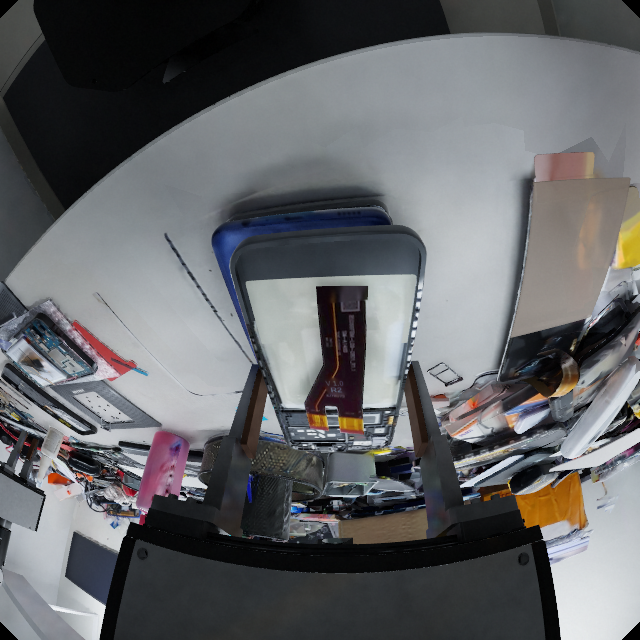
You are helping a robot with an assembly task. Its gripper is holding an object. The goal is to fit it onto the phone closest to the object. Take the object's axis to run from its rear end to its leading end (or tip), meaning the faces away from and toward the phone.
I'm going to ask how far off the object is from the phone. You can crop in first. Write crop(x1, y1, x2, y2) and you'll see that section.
crop(140, 70, 530, 460)
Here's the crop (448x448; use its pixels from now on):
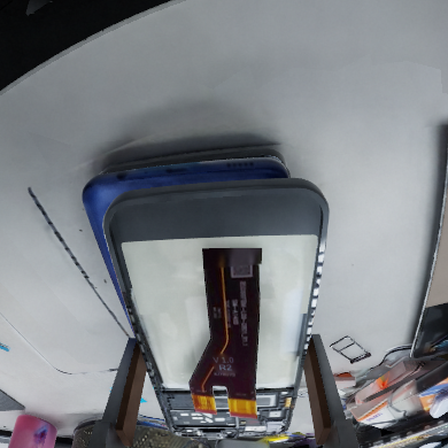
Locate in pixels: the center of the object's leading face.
(224, 349)
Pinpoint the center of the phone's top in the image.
(204, 328)
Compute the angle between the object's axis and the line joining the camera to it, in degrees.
51
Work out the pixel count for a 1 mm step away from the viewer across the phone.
1.3
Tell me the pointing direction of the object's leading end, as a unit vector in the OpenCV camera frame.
[0.05, -0.65, 0.76]
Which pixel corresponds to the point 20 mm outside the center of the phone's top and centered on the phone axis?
(203, 363)
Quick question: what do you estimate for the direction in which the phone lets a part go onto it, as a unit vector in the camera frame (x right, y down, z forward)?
[0.02, -0.70, 0.71]
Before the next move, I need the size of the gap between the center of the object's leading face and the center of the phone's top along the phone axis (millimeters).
11.8
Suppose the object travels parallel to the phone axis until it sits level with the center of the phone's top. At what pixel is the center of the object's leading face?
(223, 329)
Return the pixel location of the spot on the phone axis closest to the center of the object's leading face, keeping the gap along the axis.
(204, 348)
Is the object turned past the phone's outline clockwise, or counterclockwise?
clockwise
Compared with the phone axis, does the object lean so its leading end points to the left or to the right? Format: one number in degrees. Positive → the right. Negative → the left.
1
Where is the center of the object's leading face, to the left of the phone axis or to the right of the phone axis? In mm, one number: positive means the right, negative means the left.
9.2
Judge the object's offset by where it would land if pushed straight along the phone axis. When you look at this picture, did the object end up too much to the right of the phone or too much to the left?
right
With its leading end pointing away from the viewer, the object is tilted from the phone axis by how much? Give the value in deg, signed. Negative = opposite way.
4
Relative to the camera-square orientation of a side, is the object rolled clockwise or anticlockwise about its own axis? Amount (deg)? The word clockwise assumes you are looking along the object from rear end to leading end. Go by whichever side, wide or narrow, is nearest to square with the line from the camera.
3° anticlockwise
